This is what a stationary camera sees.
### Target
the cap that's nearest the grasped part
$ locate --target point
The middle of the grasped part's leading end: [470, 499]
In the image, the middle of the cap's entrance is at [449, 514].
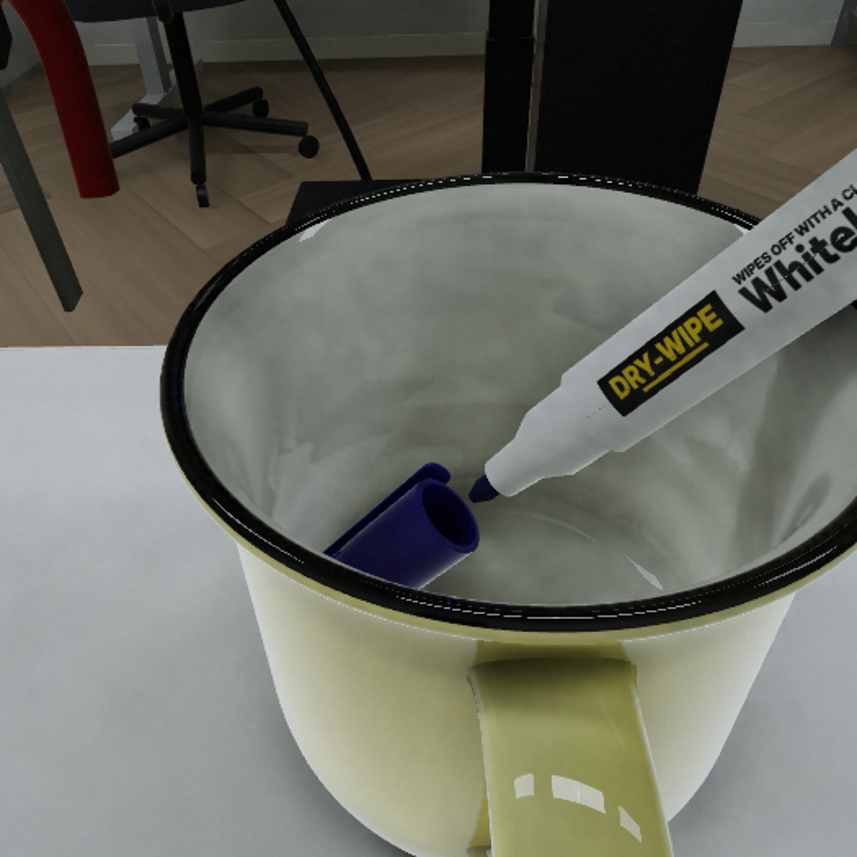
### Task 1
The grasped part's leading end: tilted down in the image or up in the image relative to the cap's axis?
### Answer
Up
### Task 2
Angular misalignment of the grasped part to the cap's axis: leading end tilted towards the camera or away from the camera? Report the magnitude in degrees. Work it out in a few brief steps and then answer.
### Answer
If it were straight, the grasped part would be seen about 62° from end-on
It's seen about 56° from end-on
Its rear end leans 62 - 56 = 6° towards the camera, so its leading end points away from the camera
=> 6° away
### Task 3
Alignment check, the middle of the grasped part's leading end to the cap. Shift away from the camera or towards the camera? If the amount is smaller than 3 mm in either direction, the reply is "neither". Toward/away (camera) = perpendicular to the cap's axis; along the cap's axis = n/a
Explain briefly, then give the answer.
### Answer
Leading end at [470, 499], cap at [449, 514]
Gap along the axis ≈ 5.4 mm
Pushed straight in, it lands at [450, 515]
Its miss has a component of 0.2 px away from the camera
Scale that way ≈ 2.77 px/mm
Offset = 0.2 / 2.77 = 0.1 mm
=> neither
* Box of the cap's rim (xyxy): [421, 484, 475, 545]
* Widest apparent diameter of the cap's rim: 74 px
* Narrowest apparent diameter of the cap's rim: 37 px
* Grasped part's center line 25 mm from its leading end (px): [578, 423]
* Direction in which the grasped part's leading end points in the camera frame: [-0.59, 0.53, 0.61]
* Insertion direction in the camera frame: [-0.63, 0.58, 0.52]
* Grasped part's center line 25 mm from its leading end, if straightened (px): [580, 415]
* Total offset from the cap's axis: 0.2 mm
